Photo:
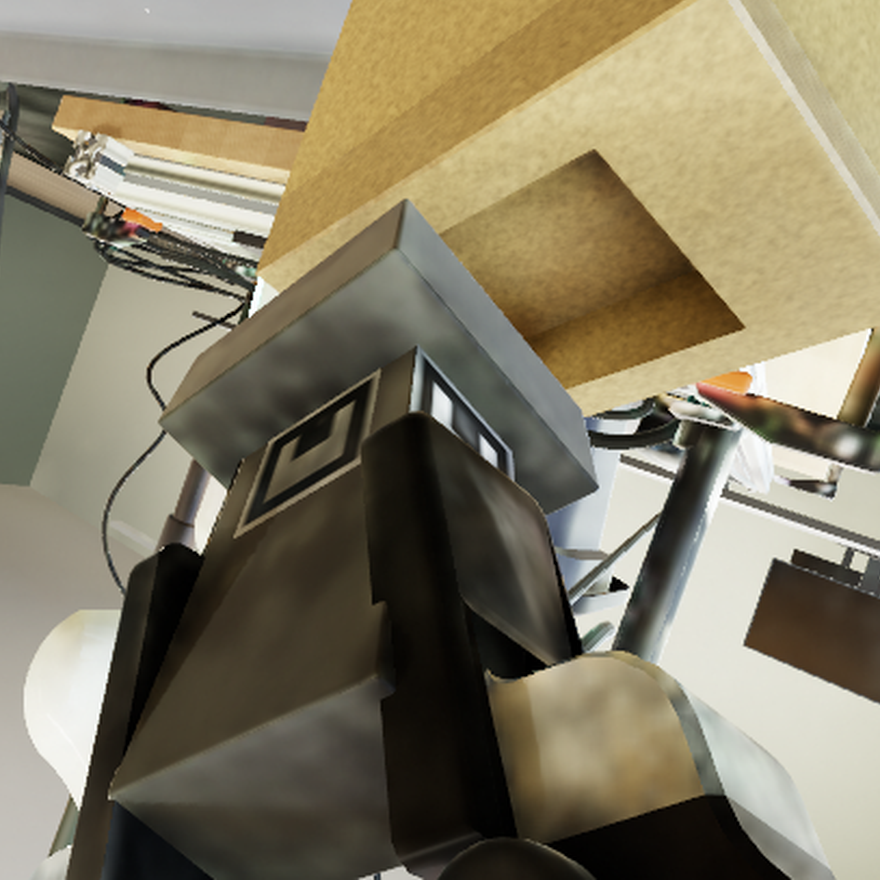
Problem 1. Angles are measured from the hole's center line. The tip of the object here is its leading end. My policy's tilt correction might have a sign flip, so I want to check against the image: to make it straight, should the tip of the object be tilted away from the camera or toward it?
The tip should be tilted toward the camera.
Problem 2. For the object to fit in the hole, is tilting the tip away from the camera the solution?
No
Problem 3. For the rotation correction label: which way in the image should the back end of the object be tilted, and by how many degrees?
Left, 3°
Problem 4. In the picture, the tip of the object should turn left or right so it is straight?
right
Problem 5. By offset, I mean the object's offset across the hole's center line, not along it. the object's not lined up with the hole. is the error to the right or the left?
to the left
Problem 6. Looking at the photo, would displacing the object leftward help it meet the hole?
No
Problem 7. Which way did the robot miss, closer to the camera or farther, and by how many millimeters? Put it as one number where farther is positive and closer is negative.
-4.8 mm
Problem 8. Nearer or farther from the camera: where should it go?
farther
